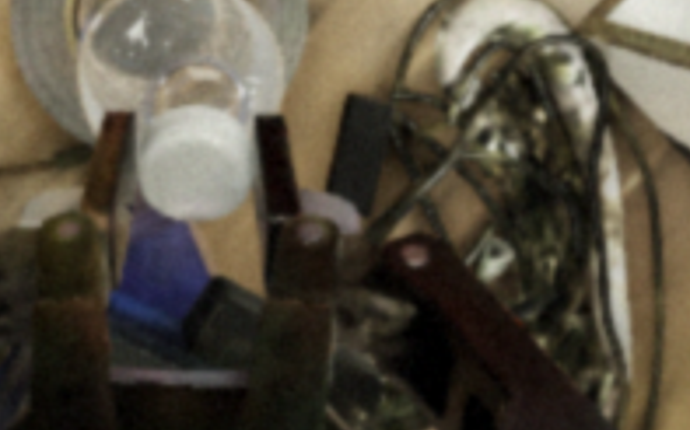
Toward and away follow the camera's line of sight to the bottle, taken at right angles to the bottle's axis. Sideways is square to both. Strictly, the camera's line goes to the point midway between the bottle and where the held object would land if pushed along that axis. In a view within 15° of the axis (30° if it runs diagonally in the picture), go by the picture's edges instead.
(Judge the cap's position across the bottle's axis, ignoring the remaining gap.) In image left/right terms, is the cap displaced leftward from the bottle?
Yes

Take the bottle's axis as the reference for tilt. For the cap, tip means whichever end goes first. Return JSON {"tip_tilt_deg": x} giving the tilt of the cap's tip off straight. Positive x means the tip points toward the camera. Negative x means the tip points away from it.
{"tip_tilt_deg": 20}

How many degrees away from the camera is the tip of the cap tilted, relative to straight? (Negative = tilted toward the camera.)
-20°

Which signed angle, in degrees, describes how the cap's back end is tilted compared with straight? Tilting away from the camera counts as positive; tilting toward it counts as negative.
+20°

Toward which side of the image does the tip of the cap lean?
Right

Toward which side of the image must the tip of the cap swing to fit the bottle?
Left
